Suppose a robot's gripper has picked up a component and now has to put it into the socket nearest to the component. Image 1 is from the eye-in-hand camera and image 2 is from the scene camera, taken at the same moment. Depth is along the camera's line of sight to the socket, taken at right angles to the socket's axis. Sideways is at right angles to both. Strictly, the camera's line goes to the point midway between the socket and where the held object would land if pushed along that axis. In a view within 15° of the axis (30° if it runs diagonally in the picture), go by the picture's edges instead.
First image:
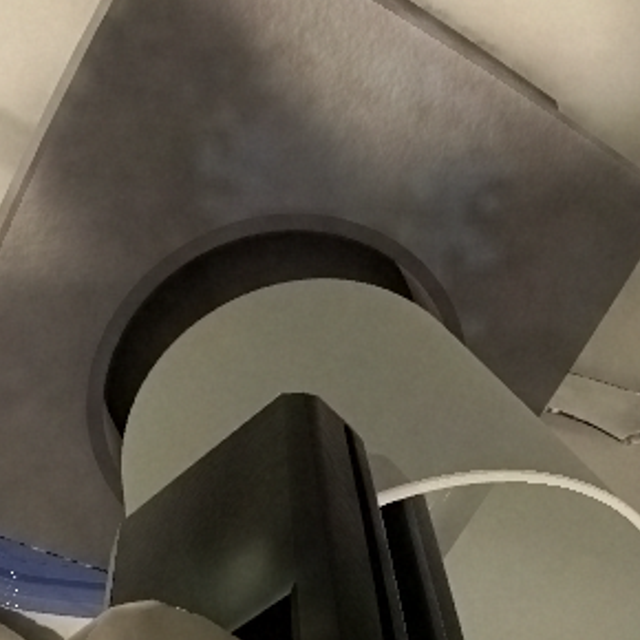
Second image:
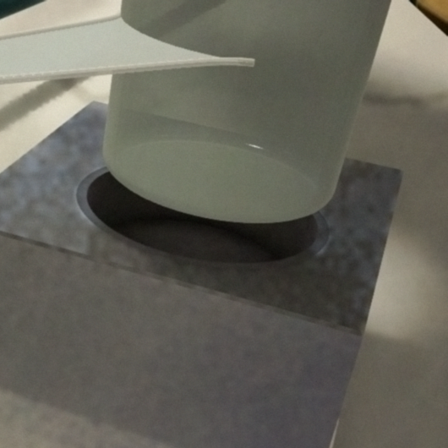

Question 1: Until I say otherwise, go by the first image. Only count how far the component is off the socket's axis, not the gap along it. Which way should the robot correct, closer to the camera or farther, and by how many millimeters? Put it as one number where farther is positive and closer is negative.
-2.2 mm
